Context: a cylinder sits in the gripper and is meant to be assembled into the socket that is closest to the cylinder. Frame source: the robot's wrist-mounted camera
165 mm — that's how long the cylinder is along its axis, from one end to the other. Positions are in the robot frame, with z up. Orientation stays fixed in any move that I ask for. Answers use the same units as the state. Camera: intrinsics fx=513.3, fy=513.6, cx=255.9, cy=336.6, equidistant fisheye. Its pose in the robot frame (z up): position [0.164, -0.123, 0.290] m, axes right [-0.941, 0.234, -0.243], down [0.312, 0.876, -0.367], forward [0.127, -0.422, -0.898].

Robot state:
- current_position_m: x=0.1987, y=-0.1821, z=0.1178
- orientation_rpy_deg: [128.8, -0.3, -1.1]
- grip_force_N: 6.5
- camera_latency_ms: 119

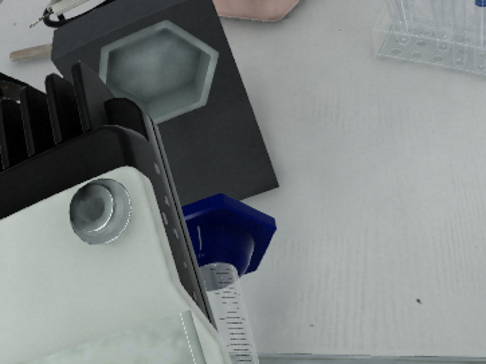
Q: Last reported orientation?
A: [128.8, -0.3, -1.1]

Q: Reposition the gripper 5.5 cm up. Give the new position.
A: x=0.1987, y=-0.1821, z=0.1728

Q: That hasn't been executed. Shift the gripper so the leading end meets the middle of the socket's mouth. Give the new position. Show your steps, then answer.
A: Now at x=0.1987, y=-0.1821, z=0.1178
Move by x=0.0056, y=-0.1183, z=0.0041
x: 0.1987 + 0.0056 = 0.2043
y: -0.1821 - 0.1183 = -0.3004
z: 0.1178 + 0.0041 = 0.1219
=> x=0.2043, y=-0.3004, z=0.1219
